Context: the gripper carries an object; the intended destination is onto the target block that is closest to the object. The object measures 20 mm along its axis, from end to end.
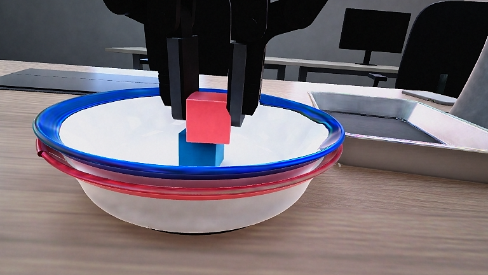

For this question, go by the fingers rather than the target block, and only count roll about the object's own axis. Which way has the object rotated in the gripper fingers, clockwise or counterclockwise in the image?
Counterclockwise

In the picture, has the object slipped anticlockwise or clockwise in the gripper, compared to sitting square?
anticlockwise

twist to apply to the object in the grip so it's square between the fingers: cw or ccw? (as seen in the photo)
cw

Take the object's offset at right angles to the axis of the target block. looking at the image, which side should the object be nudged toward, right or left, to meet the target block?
left

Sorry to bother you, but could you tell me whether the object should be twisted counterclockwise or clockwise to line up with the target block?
Clockwise

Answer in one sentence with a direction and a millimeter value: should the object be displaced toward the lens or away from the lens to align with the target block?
It should be displaced 11.7 mm away from the lens.
